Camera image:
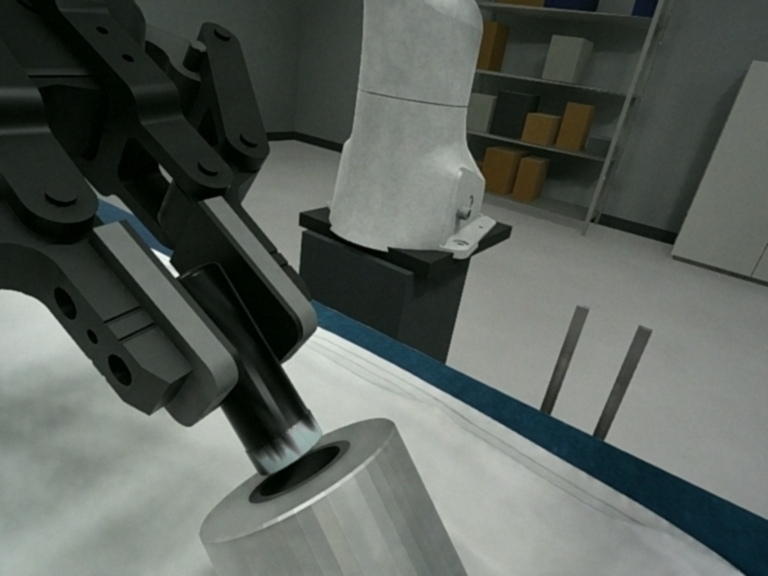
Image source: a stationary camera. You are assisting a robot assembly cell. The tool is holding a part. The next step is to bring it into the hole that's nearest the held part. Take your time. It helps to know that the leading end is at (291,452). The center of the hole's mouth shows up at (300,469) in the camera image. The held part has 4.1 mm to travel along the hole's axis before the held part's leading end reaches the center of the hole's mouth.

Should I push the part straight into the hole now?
Not yet. Swing the part's tail end 5° to the right and 3° further from the camera, pivoting on its leading end. Then push it straight in.
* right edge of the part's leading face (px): (322,431)
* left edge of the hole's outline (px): (259,493)
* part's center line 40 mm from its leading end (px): (196,294)
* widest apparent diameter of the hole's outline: 93 px
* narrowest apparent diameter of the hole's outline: 21 px
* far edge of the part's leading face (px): (287,444)
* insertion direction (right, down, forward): [0.43, 0.90, -0.01]
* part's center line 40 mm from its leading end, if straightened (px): (213,288)
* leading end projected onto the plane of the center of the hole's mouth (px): (299,469)
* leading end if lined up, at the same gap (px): (292,452)
